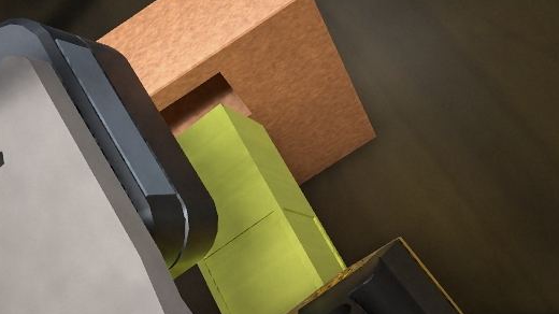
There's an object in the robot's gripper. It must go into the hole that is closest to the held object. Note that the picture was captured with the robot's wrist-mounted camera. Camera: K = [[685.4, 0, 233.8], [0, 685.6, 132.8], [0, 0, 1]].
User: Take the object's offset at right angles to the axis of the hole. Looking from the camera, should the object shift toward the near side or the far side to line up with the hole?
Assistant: Far side
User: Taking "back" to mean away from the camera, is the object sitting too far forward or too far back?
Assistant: too far forward
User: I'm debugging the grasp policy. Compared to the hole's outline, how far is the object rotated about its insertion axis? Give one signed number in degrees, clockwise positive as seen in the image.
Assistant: -10.6°
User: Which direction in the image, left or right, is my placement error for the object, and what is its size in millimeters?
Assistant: Left, 1.6 mm
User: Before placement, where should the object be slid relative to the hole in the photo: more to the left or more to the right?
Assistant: It should be slid more to the right.
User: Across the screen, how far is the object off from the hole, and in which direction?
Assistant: 1.6 mm to the left
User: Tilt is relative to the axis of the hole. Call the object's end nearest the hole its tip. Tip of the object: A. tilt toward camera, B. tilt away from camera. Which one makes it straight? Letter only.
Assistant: B
